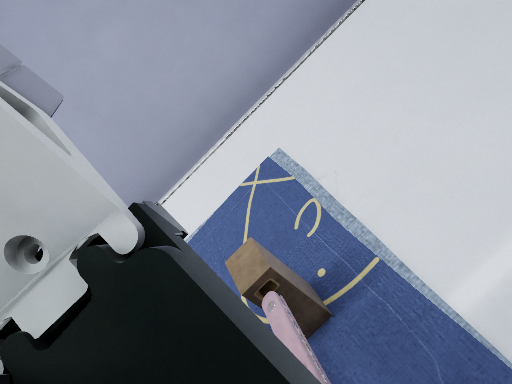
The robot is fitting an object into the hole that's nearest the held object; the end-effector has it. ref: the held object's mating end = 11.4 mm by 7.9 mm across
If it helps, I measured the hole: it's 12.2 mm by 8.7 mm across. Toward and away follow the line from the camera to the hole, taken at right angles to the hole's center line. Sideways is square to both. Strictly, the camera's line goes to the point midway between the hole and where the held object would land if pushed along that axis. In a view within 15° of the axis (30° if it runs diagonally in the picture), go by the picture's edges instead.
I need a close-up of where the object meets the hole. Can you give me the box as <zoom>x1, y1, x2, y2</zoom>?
<zoom>240, 270, 340, 370</zoom>
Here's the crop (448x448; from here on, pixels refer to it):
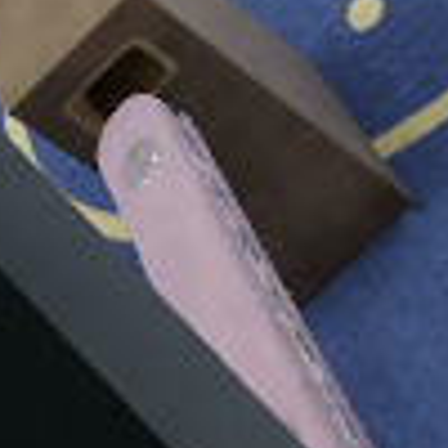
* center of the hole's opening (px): (120, 88)
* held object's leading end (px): (134, 121)
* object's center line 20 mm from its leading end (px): (184, 219)
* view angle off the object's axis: 38.8 degrees
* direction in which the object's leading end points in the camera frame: [-0.26, -0.34, 0.90]
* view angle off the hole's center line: 45.3 degrees
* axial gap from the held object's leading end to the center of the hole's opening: 7.8 mm
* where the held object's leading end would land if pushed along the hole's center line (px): (112, 83)

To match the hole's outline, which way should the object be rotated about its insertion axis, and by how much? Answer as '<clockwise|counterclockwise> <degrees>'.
clockwise 8.1

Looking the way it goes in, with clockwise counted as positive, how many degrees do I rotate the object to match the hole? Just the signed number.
+8.1

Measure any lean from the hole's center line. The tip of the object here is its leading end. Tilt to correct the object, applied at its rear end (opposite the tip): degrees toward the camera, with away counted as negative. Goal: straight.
-7.6°

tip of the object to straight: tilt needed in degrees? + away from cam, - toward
-7.6°

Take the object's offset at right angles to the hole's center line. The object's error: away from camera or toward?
Toward the camera.

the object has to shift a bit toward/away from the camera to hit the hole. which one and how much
away, 1.6 mm

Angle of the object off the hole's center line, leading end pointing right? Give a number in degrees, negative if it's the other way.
+2.4

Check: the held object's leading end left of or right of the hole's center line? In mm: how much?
0.6 mm left
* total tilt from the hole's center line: 8.0 degrees
